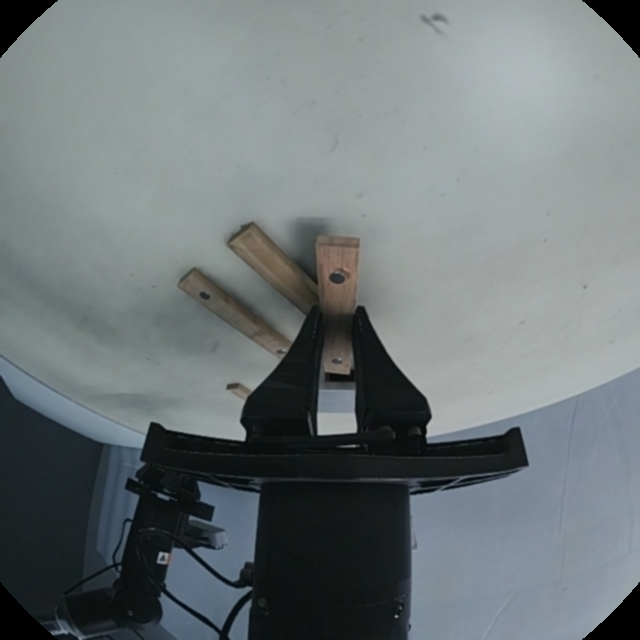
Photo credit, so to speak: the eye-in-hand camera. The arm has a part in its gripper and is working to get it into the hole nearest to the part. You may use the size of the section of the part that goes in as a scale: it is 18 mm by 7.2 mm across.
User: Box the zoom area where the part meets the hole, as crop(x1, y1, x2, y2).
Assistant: crop(300, 300, 400, 400)
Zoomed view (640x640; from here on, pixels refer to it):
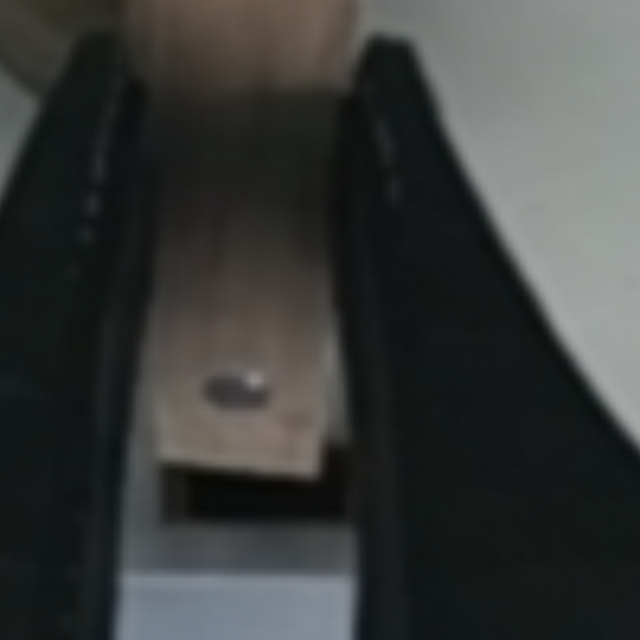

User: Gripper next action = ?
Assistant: Twist the part 7 degrees counterclockwise, as seen from its tail end. Move the part 3.3 mm right and 1.9 mm closer to the camera. Then slide it straight in.

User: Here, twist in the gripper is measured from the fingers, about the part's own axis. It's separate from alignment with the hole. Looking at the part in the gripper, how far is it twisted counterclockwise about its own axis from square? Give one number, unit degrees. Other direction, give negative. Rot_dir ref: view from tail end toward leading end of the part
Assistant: -7
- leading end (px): (240, 440)
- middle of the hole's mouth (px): (268, 484)
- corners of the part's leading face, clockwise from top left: (164, 403), (324, 420), (317, 478), (155, 460)
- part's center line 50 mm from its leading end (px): (240, 171)
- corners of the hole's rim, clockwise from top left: (182, 447), (355, 449), (356, 520), (180, 518)
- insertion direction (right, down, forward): [0.04, 0.61, 0.79]
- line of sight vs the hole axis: 26 degrees
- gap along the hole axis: 6.7 mm
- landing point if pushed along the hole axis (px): (239, 467)
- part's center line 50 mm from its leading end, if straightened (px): (244, 174)
